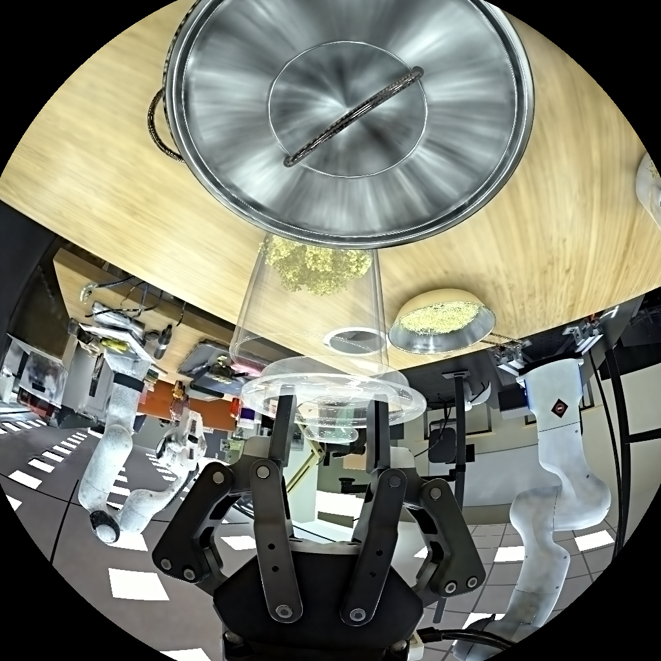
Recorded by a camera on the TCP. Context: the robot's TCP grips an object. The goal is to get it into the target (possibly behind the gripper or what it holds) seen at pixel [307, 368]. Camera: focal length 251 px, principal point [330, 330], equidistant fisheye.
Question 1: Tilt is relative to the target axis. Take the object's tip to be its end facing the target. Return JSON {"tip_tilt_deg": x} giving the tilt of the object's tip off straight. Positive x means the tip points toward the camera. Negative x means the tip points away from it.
{"tip_tilt_deg": -3.4}

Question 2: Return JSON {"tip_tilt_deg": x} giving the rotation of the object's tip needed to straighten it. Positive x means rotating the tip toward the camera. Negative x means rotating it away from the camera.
{"tip_tilt_deg": 3.4}

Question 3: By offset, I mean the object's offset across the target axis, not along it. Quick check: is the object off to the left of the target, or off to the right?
It's off to the right.

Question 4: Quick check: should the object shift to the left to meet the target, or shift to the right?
It should shift to the left.

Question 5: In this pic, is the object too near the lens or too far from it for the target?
Too near

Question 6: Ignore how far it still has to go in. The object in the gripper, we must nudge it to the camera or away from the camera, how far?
Away from the camera, 4.5 mm.

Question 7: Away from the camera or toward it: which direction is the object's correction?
Away from the camera.
